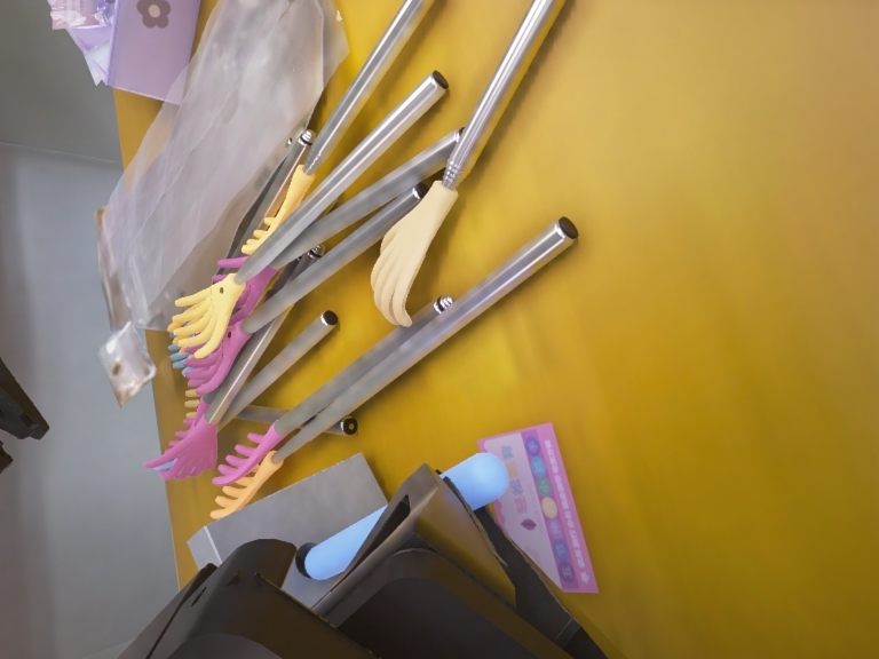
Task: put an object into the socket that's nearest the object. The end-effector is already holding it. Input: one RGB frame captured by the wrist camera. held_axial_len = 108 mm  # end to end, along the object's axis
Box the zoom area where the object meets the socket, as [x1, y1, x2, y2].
[280, 520, 400, 640]
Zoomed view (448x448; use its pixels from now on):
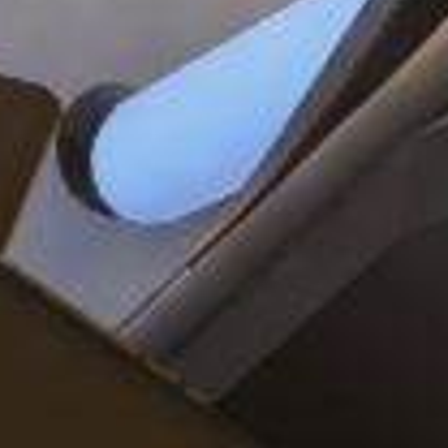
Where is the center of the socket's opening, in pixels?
(116, 148)
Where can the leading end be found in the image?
(140, 164)
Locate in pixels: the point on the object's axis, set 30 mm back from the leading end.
(280, 91)
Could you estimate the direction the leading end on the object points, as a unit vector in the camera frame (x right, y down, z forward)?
[-0.59, 0.51, 0.63]
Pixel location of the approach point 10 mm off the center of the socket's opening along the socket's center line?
(159, 123)
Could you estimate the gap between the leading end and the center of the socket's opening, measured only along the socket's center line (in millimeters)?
3 mm
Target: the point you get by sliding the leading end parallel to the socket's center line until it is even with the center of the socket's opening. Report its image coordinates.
(129, 170)
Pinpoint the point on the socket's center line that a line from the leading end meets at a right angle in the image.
(126, 142)
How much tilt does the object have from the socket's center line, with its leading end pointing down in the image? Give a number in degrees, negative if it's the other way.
-1
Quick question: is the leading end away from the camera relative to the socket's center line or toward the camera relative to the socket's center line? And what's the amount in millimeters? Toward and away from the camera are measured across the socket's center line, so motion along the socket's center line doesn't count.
0 mm
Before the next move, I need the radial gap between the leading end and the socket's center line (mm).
3 mm
